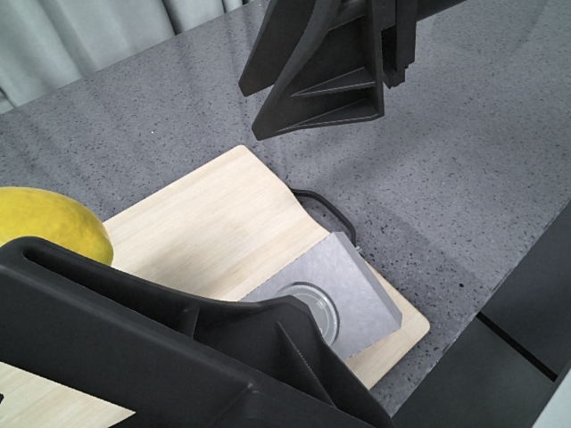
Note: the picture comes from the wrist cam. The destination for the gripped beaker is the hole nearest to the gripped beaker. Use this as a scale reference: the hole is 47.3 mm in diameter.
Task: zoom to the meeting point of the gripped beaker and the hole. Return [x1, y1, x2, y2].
[240, 258, 410, 428]
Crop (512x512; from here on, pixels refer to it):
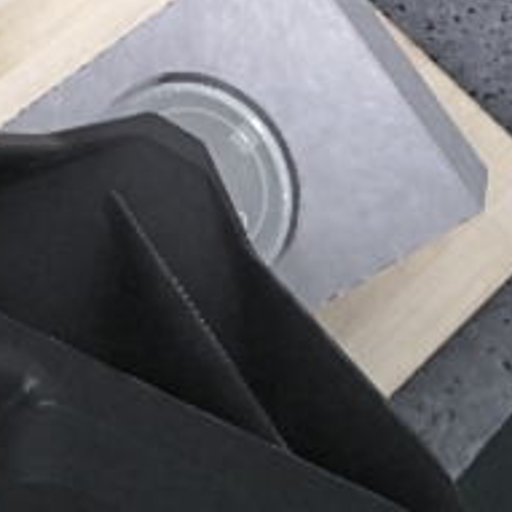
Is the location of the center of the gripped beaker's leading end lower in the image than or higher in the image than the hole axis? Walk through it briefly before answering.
Leading end at (196, 181), hole at (188, 185)
Gap along the axis ≈ 3.4 mm
Pushed straight in, it lands at (201, 177)
Its miss has a component of 9.3 px toward the top of the picture
Scale that way ≈ 4.86 px/mm
Offset = 9.3 / 4.86 = 1.9 mm
So: higher
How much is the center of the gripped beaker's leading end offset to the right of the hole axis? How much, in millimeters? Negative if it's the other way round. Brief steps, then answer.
Leading end at (196, 181), hole at (188, 185)
Gap along the axis ≈ 3.4 mm
Pushed straight in, it lands at (201, 177)
Its miss has a component of 13.4 px to the right
Scale that way ≈ 4.58 px/mm
Offset = 13.4 / 4.58 = 2.9 mm
So: 2.9
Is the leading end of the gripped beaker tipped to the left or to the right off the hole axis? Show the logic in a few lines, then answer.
Leading end at (196, 181)
10 mm back along its center line: (176, 197)
If it were straight, that would be at (180, 195)
The difference has a component of 3.7 px to the left
At about 4.86 px/mm, that's 3.7 / 4.86 = 0.8 mm
Its tail end leans asin(0.8 / 10) = 5° that way, so its leading end points to the right
So: right
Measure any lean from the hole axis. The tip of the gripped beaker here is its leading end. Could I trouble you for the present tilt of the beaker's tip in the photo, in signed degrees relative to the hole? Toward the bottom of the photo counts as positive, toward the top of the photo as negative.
-3°
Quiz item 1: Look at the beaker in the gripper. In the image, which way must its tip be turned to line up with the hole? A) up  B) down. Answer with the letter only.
B
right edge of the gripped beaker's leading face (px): (294, 195)
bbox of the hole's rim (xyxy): [85, 72, 299, 301]
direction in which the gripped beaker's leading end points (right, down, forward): [0.44, -0.01, 0.90]
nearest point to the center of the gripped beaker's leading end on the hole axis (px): (182, 189)
